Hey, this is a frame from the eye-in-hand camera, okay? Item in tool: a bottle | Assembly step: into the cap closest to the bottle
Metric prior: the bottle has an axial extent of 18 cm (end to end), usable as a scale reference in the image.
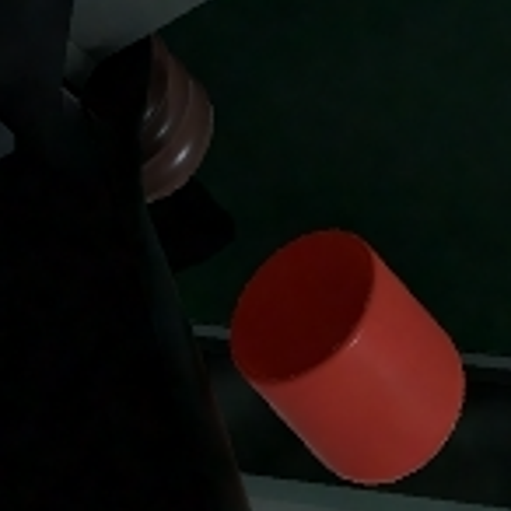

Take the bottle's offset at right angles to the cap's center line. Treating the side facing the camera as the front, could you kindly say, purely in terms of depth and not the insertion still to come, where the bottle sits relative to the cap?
Behind it

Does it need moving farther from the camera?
No.

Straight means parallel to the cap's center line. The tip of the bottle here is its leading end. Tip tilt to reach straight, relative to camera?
14° toward the camera.

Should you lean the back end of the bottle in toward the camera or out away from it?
away
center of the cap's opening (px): [299, 302]
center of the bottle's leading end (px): [153, 142]
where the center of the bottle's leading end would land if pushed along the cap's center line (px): [274, 277]
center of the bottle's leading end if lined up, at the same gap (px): [173, 161]
